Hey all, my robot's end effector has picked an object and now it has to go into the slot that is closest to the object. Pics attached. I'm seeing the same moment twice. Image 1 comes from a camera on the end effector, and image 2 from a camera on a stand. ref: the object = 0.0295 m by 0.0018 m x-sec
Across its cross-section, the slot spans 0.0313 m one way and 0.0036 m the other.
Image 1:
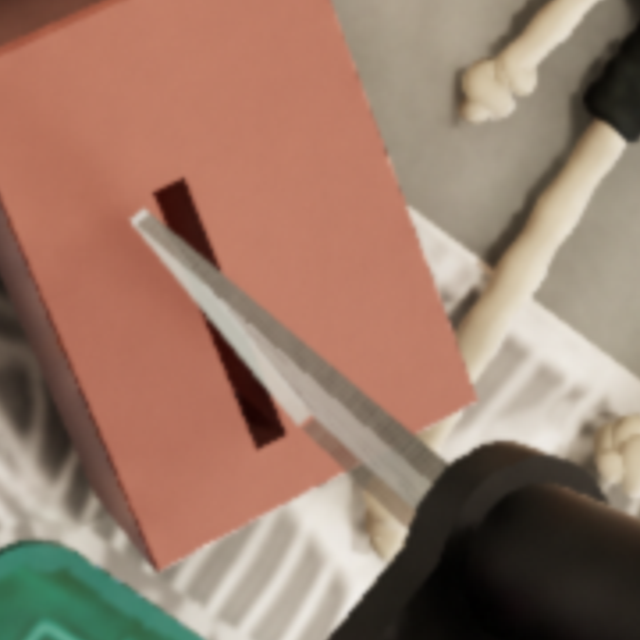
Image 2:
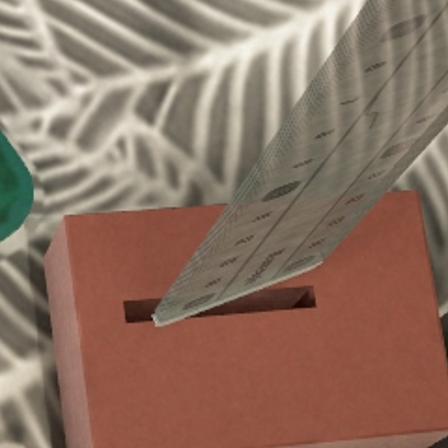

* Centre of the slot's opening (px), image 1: (221, 316)
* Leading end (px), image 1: (215, 311)
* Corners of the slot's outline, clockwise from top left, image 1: (152, 192), (184, 177), (286, 434), (256, 450)
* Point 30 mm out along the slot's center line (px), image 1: (324, 400)
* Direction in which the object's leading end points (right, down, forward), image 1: [-0.33, -0.14, 0.93]
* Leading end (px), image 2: (234, 293)
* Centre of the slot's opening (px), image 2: (220, 304)
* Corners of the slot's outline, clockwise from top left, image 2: (123, 301), (313, 285), (316, 307), (125, 323)
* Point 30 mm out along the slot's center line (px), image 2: (265, 251)
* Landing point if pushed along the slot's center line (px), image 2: (230, 297)
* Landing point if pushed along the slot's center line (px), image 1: (206, 305)

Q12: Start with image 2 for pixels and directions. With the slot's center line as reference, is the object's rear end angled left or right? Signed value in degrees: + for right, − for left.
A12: 0.2

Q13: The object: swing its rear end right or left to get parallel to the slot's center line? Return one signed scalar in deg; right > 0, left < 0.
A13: -0.2

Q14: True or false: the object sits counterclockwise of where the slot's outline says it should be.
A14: True.

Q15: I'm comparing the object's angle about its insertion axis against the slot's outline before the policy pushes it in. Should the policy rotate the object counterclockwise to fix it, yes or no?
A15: No.

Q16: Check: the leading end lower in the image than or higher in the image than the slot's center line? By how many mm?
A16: Higher, 1.2 mm

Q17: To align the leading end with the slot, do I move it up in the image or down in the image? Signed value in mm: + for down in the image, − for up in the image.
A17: 1.2

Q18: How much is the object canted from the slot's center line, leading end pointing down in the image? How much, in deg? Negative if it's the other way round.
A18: 1.4

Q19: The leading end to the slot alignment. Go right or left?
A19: Left

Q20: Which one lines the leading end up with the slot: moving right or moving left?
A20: Left
